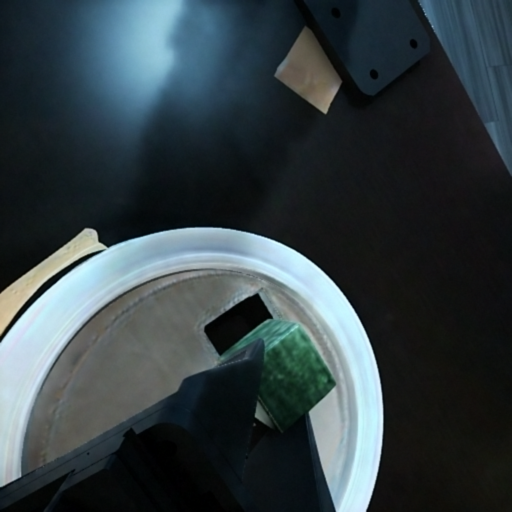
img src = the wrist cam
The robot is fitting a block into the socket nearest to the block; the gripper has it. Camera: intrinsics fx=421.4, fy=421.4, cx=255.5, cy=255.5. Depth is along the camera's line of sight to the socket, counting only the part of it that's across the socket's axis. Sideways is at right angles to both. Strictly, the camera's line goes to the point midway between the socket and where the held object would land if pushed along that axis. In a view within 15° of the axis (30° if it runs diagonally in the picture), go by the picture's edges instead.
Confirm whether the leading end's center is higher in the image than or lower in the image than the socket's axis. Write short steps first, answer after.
Leading end at (260, 365), socket at (252, 339)
Gap along the axis ≈ 13.0 mm
Pushed straight in, it lands at (249, 360)
Its miss has a component of 21.7 px toward the bottom of the picture
Scale that way ≈ 2.22 px/mm
Offset = 21.7 / 2.22 = 9.8 mm
Answer: Lower

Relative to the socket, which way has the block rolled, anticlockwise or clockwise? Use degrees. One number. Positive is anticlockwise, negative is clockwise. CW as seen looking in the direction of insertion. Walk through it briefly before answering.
Across its leading end, its midline runs from (233, 387) to (285, 344)
Matched to the socket, that would run from (233, 387) to (285, 345)
So it's rolled about 1° anticlockwise
Answer: 1

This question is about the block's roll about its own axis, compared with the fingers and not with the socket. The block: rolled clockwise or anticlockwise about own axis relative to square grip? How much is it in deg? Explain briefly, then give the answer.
Across its leading end, its midline runs from (233, 387) to (285, 344)
Square in the fingers, that would run from (233, 387) to (285, 344)
So it's rolled about 0°
Answer: 0°

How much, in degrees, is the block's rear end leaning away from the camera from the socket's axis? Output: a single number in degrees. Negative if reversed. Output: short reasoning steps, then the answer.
If it were straight, the block would be seen about 26° from end-on
It's seen about 25° from end-on
Its rear end leans 26 - 25 = 1° nearer to the camera, so its leading end points further from the camera
Answer: -1
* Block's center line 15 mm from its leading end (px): (275, 371)
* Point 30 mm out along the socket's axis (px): (282, 347)
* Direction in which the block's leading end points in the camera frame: [-0.38, 0.09, 0.92]
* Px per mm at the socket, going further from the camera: 2.0
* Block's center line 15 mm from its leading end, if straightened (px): (275, 372)
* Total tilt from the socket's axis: 1°
